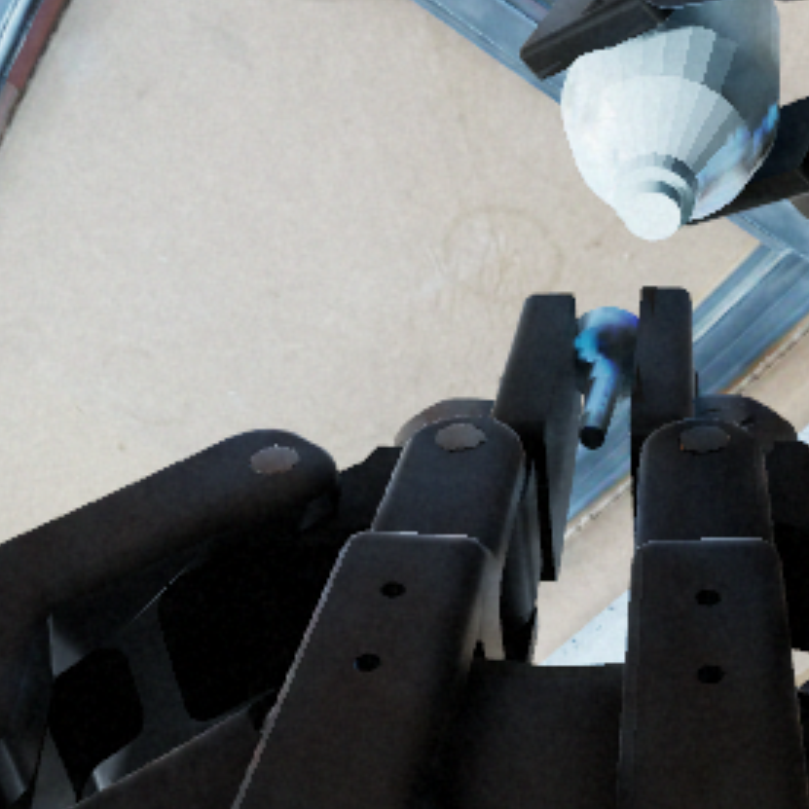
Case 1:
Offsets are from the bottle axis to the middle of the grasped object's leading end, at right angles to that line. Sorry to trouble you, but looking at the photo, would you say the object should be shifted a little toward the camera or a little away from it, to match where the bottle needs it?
toward
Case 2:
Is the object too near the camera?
No
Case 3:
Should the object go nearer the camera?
Yes
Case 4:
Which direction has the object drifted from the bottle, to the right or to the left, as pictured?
It has drifted to the left.
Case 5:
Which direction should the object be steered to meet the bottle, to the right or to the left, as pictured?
It should be steered to the right.
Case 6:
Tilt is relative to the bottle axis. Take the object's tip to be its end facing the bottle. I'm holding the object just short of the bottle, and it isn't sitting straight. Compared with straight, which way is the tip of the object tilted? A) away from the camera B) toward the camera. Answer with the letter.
A
